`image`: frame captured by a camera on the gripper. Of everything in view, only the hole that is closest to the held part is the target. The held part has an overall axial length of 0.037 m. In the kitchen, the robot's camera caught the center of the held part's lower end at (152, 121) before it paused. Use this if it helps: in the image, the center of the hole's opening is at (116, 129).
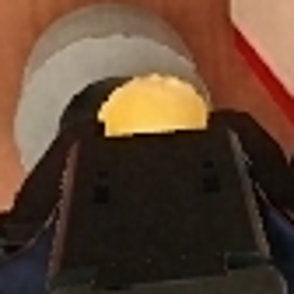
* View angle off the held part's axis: 27.4°
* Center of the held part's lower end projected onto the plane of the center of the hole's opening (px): (152, 118)
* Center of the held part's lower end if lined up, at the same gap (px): (117, 132)
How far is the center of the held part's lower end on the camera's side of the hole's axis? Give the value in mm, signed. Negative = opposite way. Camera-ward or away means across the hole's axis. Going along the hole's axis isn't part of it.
1.1
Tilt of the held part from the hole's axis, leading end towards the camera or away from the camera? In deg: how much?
Towards, 3.7°
